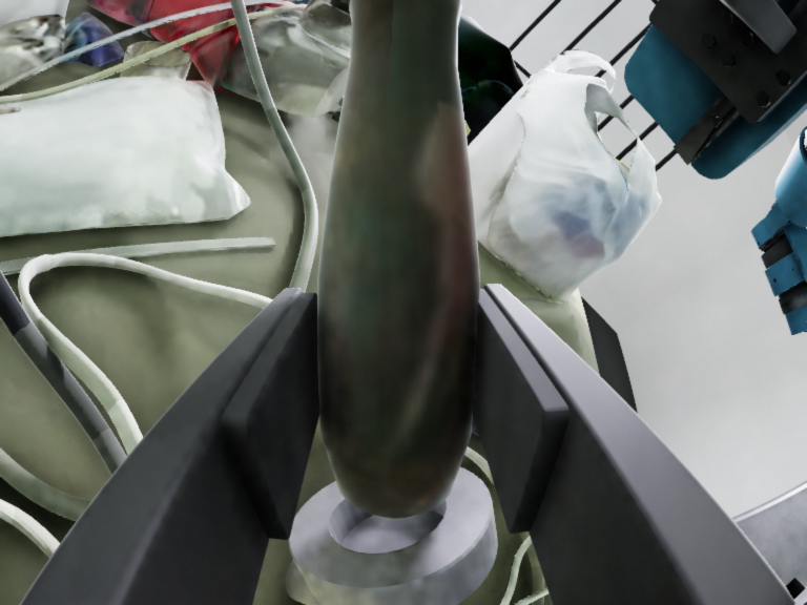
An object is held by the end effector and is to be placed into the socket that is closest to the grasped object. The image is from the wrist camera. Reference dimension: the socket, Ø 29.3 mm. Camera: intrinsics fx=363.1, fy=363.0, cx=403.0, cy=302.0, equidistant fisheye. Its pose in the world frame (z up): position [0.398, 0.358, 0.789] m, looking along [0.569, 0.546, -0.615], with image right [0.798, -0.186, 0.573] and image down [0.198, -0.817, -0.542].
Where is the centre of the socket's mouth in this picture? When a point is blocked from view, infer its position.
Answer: x=386, y=512
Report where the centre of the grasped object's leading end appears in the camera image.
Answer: x=394, y=503
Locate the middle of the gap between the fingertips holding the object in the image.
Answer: x=394, y=340
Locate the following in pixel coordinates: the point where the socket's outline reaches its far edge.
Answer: x=378, y=482
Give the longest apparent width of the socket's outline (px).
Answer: 120
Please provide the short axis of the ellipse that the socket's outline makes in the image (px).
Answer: 70
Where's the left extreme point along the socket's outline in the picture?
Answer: x=328, y=526
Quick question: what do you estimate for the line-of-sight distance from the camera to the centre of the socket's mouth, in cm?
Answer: 9.3 cm
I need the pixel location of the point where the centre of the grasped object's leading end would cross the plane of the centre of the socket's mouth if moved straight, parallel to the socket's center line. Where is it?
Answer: x=396, y=511
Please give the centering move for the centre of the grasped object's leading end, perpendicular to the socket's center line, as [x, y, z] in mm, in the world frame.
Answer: [-1.6, 0.3, -2.0]
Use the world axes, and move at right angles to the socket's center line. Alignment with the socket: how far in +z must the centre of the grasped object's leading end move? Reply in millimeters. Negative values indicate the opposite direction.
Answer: -2.0
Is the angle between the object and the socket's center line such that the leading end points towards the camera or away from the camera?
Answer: away
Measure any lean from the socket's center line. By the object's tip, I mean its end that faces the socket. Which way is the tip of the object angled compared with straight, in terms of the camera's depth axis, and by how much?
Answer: Away from the camera, 6°
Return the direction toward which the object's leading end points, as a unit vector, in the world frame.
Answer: [0.25, -0.73, -0.64]
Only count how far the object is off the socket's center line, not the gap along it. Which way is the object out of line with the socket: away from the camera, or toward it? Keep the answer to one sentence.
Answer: It is out of line toward the camera.
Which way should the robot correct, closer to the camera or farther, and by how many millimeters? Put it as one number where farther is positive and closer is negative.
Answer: +0.9 mm
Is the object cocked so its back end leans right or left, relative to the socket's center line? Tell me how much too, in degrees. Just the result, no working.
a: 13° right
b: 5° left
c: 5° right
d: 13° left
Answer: a
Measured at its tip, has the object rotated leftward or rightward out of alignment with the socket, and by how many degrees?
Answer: Leftward, 13°
